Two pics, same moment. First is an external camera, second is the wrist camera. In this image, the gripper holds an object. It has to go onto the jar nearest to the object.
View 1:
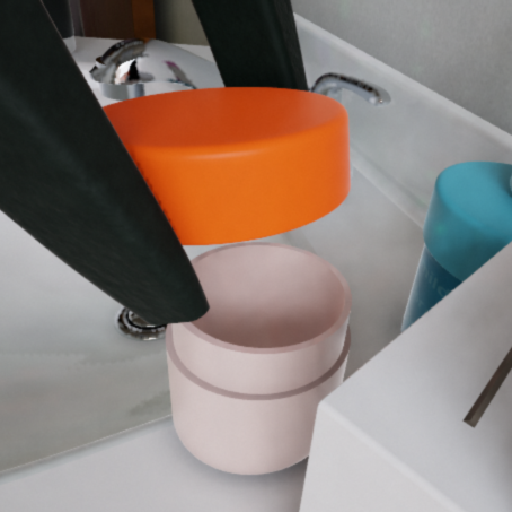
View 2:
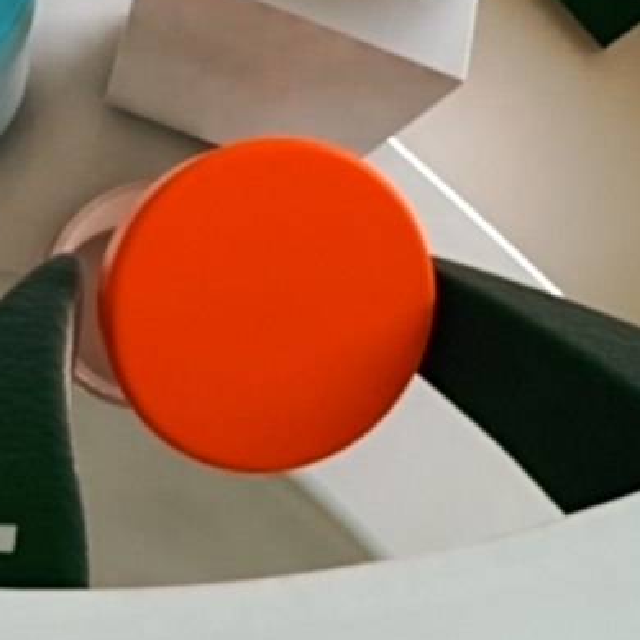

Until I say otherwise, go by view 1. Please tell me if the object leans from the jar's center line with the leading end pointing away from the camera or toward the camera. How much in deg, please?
6 degrees toward

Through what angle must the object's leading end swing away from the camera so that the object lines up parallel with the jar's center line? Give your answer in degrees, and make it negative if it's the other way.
6
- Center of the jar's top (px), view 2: (161, 290)
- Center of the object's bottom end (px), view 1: (230, 189)
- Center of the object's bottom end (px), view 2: (252, 299)

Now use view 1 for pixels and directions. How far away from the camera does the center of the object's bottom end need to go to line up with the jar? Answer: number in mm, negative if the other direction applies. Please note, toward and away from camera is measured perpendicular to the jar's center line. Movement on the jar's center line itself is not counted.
7.3

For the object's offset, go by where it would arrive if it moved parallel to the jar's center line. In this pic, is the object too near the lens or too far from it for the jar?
Too near
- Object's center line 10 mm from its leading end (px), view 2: (268, 305)
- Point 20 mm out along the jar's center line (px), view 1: (269, 230)
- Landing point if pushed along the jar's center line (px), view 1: (229, 305)
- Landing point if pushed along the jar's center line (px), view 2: (210, 313)
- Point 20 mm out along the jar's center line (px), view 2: (177, 280)
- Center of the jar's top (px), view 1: (265, 289)

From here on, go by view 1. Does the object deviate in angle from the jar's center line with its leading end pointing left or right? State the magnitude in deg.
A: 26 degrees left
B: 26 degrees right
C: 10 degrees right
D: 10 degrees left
C

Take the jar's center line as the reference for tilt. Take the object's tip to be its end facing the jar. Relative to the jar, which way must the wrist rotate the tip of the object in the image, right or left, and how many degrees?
Left, 10 degrees
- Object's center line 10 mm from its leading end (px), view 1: (223, 146)
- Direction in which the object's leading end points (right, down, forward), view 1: [0.00, 0.85, 0.52]

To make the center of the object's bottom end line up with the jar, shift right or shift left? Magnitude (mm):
9.5 mm right

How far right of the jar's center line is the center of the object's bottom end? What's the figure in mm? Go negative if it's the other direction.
-9.5
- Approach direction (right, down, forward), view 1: [-0.18, 0.80, 0.56]
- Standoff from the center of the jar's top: 34.8 mm
